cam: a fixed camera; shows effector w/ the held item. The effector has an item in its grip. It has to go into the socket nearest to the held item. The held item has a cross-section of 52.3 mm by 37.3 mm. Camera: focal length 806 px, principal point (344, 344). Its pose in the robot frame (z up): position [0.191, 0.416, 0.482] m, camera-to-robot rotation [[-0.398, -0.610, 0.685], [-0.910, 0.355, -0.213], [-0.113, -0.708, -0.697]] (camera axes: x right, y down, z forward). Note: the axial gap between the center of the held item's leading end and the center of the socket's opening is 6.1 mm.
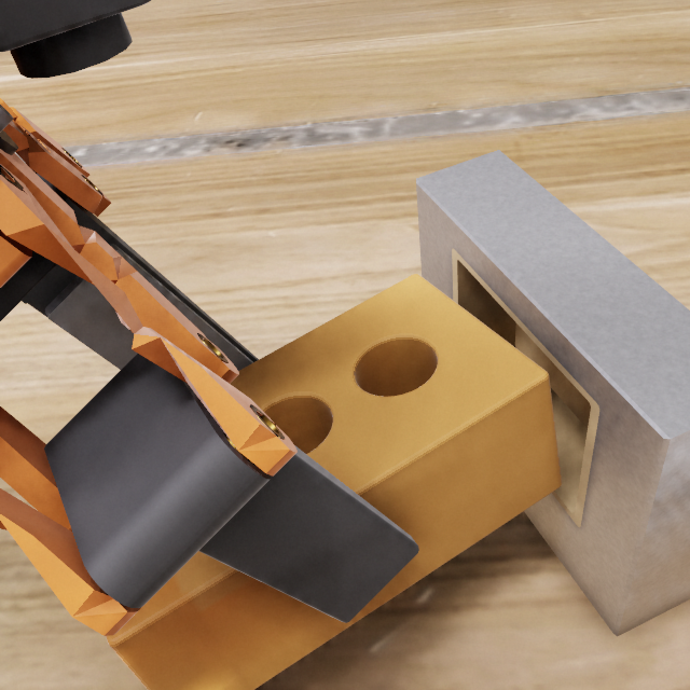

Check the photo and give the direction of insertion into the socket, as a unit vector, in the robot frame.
[0.00, -1.00, 0.00]
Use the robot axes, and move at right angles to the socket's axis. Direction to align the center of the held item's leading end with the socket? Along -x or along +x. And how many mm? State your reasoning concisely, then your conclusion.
Move down in the image ≈ 4.8 mm, along [-0.79, 0.00, -0.61]
Move farther from the camera ≈ 2.1 mm, along [0.61, 0.00, -0.79]
x: 4.8 × -0.79 + 2.1 × 0.61 = -2.5 mm
Final answer: -x, 2.5 mm
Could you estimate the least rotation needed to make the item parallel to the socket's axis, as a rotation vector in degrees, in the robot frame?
[5, 0, -7]
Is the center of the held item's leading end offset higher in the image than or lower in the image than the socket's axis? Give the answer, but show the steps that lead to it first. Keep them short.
Leading end at (487, 374), socket at (514, 384)
Gap along the axis ≈ 6.1 mm
Pushed straight in, it lands at (509, 365)
Its miss has a component of 19.6 px up in the image
Scale that way ≈ 4.05 px/mm
Offset = 19.6 / 4.05 = 4.8 mm
Final answer: higher
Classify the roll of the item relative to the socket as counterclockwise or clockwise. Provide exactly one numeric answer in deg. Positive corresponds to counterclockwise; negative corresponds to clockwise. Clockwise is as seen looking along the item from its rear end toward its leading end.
7
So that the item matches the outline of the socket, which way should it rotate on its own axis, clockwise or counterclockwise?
clockwise
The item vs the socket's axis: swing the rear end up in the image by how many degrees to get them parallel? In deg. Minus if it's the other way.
8
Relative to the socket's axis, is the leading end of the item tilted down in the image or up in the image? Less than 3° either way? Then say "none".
up
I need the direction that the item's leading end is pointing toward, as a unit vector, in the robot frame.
[0.11, -0.99, 0.08]
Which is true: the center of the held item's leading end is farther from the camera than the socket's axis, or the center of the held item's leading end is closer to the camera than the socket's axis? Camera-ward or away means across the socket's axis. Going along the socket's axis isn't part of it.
closer
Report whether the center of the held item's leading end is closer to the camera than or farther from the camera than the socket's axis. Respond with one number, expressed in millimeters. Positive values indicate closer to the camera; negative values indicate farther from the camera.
2.1
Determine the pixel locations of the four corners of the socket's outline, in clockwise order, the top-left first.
(457, 258), (591, 404), (574, 516), (459, 369)
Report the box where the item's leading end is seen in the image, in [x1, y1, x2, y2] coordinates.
[416, 270, 565, 485]
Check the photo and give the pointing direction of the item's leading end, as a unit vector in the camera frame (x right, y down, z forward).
[0.85, -0.48, 0.23]
